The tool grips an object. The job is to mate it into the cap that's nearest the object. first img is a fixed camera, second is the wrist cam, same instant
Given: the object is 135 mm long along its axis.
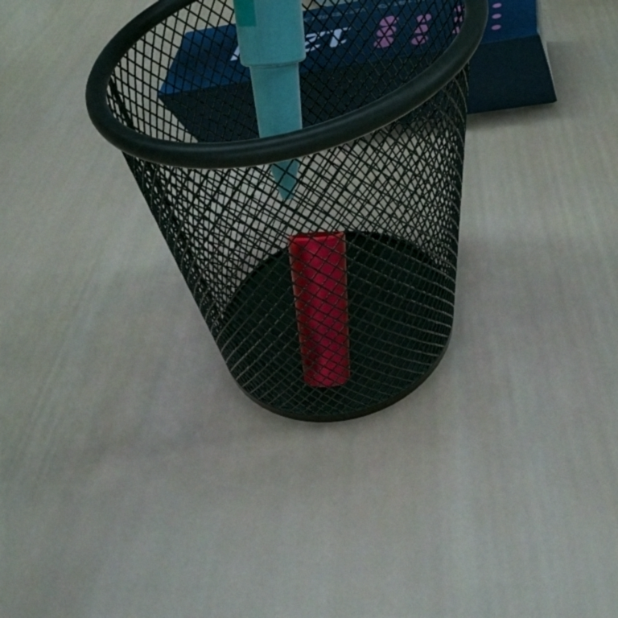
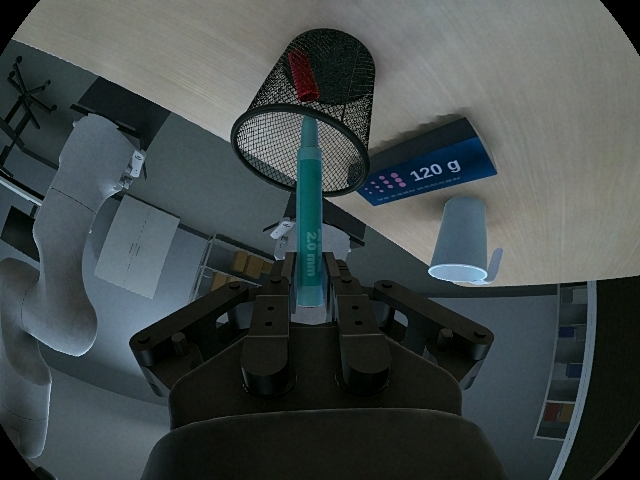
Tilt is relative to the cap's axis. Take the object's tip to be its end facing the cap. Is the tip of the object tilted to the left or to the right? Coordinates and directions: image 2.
The tip is tilted to the right.

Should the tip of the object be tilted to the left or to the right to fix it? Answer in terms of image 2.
The tip should be tilted to the left.

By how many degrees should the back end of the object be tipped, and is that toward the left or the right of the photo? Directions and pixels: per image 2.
13°, toward the right.

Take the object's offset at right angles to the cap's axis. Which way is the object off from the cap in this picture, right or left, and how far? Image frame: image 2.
Left, 1.1 mm

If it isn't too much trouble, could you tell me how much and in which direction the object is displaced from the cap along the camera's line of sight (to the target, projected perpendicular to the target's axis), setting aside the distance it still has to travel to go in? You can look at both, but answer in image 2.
8.9 mm toward the camera

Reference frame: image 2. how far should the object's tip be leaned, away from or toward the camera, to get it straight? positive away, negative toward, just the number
-9°
